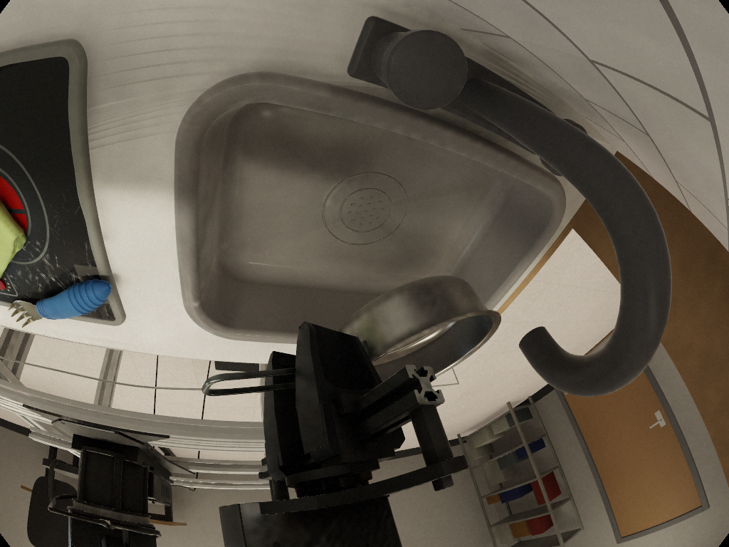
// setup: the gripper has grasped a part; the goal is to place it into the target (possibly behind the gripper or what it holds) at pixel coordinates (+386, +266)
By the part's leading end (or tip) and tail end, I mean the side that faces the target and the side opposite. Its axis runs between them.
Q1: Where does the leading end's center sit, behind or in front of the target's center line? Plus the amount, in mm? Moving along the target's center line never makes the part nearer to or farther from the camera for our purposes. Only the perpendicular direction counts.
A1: Behind, 14 mm

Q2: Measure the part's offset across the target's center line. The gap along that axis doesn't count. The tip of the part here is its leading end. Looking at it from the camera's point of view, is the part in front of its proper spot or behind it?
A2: behind

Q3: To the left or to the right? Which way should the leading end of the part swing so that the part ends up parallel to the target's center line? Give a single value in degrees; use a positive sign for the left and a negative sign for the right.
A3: -7

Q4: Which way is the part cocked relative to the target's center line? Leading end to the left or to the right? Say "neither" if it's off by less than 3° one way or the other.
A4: Left

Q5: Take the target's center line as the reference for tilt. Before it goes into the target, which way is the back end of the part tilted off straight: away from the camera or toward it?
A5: The back end is tilted 9° away from the camera.

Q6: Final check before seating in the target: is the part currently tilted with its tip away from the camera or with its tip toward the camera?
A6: It is tilted with its tip 9° toward the camera.

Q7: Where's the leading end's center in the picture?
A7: x=401, y=322

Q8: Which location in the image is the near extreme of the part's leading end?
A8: x=390, y=287

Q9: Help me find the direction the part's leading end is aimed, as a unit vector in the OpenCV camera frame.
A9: [-0.36, -0.75, 0.56]

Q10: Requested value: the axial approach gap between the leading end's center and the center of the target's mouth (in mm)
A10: 32 mm

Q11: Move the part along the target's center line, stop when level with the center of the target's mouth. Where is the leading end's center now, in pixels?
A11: x=387, y=282

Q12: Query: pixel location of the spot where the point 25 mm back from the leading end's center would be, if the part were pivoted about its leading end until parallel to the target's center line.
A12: x=414, y=359

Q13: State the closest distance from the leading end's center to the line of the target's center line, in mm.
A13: 14 mm
